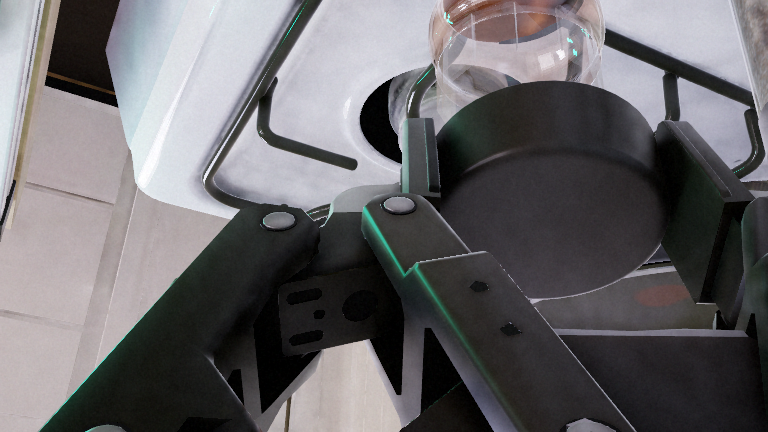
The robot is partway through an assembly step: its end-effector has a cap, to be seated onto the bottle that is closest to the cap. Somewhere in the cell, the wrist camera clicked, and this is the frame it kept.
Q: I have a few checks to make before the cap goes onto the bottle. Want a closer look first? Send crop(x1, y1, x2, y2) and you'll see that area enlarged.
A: crop(260, 0, 640, 380)
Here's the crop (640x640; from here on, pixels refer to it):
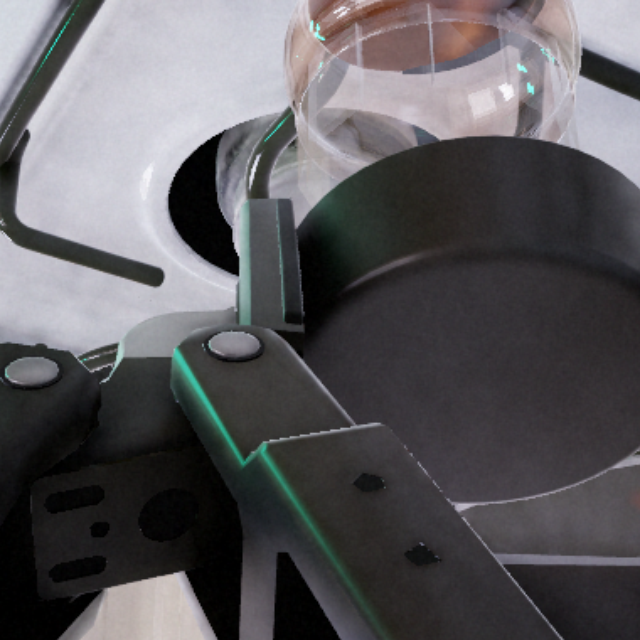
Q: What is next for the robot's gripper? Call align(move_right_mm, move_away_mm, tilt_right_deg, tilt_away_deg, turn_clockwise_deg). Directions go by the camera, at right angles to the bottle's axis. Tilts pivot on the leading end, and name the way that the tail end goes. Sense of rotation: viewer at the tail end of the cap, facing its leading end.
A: align(-3.6, 20.3, -1, 11, 0)
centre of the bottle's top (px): (436,174)
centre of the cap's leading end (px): (470,282)
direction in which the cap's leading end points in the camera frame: [0.05, -0.75, 0.66]
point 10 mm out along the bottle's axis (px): (440,226)
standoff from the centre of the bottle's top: 33.8 mm
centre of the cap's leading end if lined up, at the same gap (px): (449,360)
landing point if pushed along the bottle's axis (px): (454,85)
